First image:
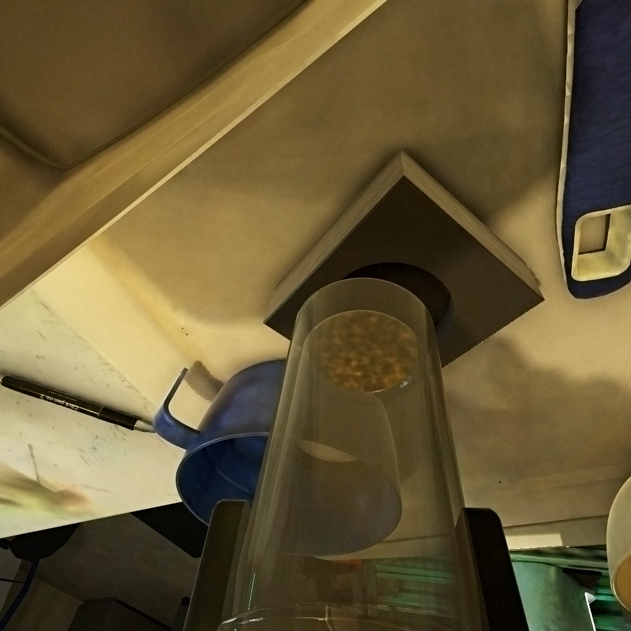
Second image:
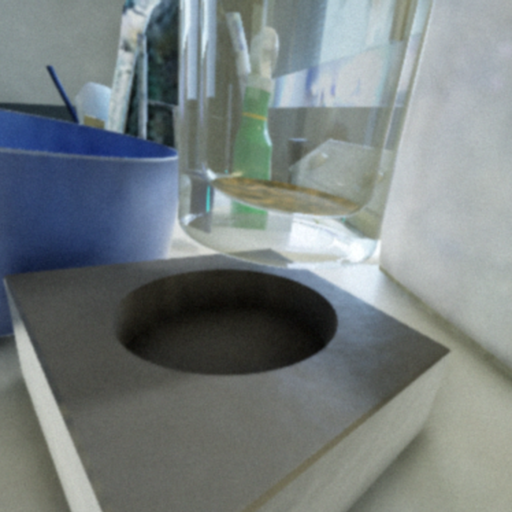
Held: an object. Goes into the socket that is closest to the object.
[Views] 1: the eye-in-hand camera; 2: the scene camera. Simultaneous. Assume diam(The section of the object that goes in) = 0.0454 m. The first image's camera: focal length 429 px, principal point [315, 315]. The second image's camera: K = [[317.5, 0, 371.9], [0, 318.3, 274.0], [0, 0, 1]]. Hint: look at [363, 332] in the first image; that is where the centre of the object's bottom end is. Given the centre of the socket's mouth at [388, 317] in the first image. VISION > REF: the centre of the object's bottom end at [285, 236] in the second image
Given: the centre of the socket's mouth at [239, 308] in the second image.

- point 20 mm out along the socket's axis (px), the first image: [389, 355]
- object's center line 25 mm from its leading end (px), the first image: [361, 389]
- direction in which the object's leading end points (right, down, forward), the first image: [0.11, -0.61, 0.78]
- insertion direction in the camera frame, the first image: [0.12, -0.61, 0.78]
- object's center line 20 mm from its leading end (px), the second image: [296, 151]
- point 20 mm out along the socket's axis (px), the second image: [246, 227]
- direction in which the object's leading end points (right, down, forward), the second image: [-0.22, 0.91, 0.35]
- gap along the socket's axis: 17.1 mm
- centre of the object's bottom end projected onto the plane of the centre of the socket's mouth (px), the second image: [277, 297]
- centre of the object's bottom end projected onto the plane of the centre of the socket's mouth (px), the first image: [364, 302]
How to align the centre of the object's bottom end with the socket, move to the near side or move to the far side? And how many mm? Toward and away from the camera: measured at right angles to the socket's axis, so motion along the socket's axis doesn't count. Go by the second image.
7.0 mm to the near side
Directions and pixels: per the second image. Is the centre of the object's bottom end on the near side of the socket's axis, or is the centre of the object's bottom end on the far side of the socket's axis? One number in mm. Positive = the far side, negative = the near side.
7.0
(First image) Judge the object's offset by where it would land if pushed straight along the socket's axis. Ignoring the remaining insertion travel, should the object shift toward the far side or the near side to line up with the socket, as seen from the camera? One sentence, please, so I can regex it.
It should shift toward the far side.
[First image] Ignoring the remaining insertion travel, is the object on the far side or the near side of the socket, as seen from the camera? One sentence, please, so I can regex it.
It is on the near side.
